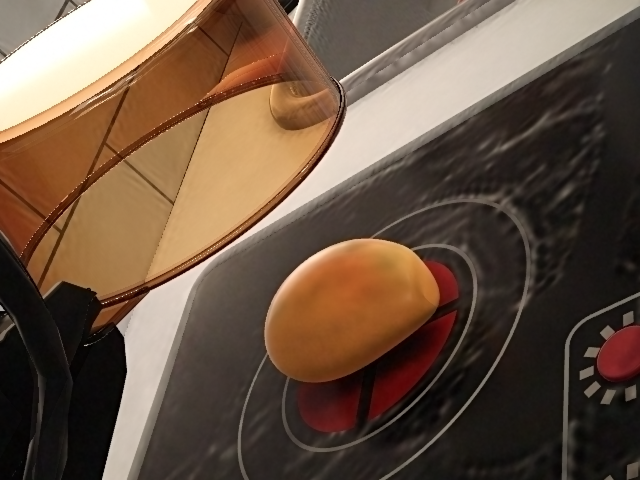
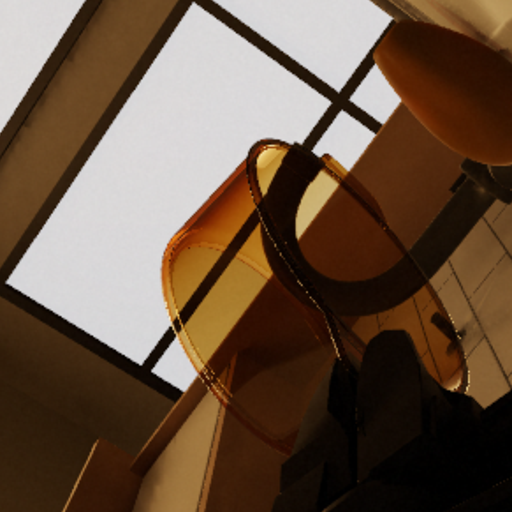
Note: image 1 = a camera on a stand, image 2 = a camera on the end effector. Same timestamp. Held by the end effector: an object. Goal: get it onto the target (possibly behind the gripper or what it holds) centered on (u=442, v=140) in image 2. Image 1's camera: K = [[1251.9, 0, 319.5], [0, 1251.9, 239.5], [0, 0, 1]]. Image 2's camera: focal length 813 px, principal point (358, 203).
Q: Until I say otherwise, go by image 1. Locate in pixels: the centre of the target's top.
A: (302, 281)
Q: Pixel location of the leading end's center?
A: (178, 188)
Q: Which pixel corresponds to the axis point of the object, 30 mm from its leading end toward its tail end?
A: (103, 76)
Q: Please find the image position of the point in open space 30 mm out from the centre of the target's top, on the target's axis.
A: (212, 200)
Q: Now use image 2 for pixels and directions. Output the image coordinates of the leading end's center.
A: (366, 261)
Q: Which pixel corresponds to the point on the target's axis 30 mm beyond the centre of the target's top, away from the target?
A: (372, 232)
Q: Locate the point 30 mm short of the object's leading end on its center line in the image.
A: (284, 327)
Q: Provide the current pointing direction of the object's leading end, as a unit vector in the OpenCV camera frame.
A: [0.74, -0.62, -0.26]
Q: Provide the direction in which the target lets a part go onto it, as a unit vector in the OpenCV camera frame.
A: [0.59, -0.78, -0.18]
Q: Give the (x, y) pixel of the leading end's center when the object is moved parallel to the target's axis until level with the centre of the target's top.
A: (452, 148)
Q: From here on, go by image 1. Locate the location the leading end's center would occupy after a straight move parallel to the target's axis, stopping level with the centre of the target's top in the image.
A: (292, 289)
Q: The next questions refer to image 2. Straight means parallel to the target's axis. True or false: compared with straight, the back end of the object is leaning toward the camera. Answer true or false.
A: false
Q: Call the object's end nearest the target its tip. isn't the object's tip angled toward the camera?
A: yes
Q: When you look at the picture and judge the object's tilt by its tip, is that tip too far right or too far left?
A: The tip is too far right.
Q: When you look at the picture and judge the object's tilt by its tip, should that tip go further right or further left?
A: The tip should go further left.
